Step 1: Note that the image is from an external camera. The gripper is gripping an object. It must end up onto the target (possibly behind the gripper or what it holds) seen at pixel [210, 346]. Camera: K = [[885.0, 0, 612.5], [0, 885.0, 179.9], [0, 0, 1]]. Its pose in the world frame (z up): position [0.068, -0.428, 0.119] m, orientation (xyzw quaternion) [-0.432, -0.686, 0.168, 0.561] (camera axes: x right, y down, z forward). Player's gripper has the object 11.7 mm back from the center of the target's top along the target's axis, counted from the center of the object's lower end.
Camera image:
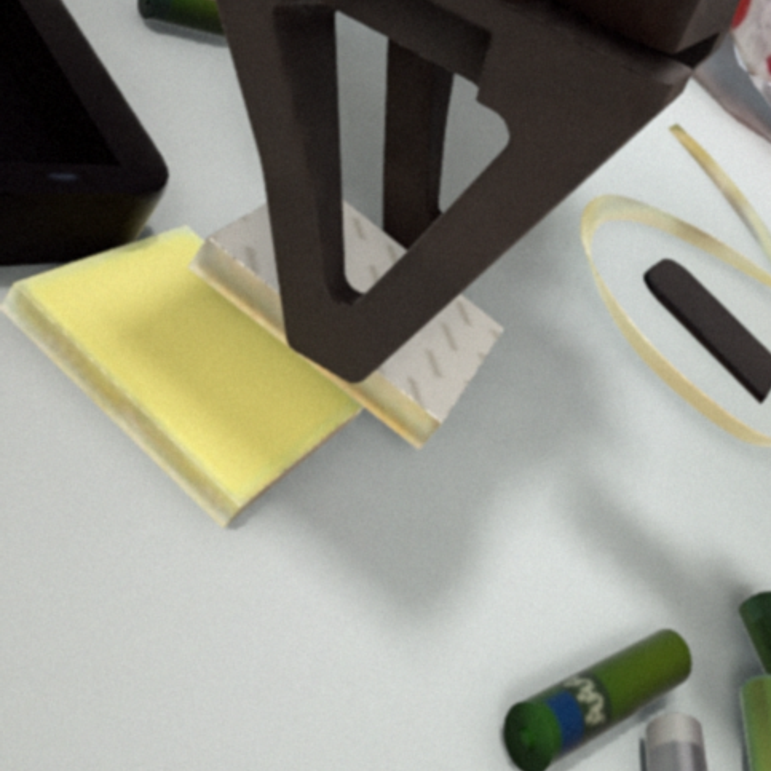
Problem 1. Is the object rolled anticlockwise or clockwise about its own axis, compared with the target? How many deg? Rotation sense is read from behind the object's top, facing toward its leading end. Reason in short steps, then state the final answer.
Across its leading end, its midline runs from [246, 231] to [454, 396]
Matched to the target, that would run from [256, 226] to [448, 404]
So it's rolled about 7° anticlockwise
So: 7° anticlockwise
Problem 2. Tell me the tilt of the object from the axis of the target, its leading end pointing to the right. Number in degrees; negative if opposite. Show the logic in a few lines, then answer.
Leading end at [351, 314]
10 mm back along its center line: [379, 278]
If it were straight, that would be at [380, 278]
The difference has a component of 0.9 px to the left
At about 5.45 px/mm, that's 0.9 / 5.45 = 0.2 mm
Its top leans asin(0.2 / 10) = 1° that way, so its leading end points to the right
So: 1
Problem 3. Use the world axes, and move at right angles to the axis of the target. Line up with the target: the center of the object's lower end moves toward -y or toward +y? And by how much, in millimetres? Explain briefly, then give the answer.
Move to the right ≈ -16.4 mm, along [0.07, 1.00, 0.00]
Move further from the camera ≈ -14.1 mm, along [-1.00, 0.07, 0.00]
y: -16.4 × 1.0 + -14.1 × 0.07 = -17.4 mm
So: 17.4 mm -y
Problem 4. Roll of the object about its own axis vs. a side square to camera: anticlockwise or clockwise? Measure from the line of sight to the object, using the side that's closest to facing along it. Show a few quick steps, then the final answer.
Across its leading end, its midline runs from [246, 231] to [454, 396]
Square to the camera, that would run from [239, 236] to [458, 389]
So it's rolled about 6° clockwise
So: clockwise
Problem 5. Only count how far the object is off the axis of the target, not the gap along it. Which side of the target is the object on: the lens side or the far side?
the far side
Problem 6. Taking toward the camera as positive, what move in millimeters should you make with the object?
14.1 mm
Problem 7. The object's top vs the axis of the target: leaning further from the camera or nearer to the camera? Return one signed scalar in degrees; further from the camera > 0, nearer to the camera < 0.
-1
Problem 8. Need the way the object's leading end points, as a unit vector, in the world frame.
[-0.01, 0.02, -1.00]
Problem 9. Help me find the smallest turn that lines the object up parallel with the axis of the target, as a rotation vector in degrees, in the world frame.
[-1, -1, 0]
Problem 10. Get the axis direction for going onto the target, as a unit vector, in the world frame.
[0.00, 0.00, -1.00]
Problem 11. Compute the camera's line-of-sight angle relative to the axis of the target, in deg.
49
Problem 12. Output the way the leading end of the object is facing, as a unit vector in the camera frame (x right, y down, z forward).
[-0.61, 0.72, 0.33]
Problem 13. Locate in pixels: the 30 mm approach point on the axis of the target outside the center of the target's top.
[298, 226]
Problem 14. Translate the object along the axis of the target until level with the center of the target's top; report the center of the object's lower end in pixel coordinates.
[319, 355]
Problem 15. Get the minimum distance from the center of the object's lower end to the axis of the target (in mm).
21.6
